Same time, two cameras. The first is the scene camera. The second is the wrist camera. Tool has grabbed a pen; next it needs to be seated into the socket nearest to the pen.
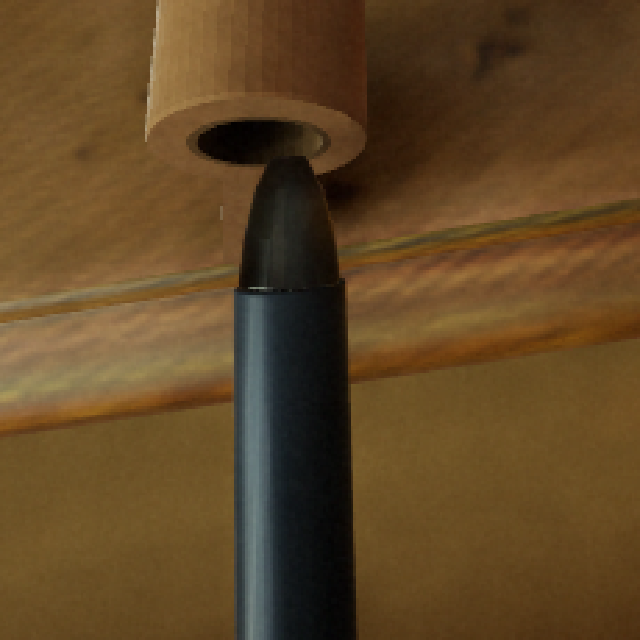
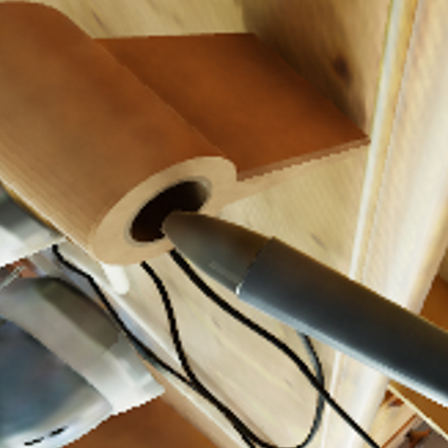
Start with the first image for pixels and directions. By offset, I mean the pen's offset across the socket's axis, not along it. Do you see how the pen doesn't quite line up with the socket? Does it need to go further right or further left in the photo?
It needs to go further left.
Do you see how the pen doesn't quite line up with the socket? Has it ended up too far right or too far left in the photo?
It's ended up too far right.
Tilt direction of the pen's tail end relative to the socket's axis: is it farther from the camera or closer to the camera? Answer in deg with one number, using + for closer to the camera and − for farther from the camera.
-15.2
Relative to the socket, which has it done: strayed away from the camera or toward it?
toward
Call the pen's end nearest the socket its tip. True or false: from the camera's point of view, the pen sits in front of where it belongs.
True
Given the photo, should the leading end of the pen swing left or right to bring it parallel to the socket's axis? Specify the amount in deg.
2.0 degrees right
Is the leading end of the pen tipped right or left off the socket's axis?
left
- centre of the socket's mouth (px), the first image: (260, 143)
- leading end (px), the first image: (288, 154)
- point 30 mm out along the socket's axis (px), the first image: (250, 470)
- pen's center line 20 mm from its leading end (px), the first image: (291, 371)
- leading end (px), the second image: (167, 219)
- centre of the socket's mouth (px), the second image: (170, 211)
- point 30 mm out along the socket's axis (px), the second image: (334, 353)
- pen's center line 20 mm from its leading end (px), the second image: (308, 294)
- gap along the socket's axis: 2.5 mm
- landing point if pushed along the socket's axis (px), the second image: (152, 207)
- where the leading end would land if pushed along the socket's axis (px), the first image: (288, 130)
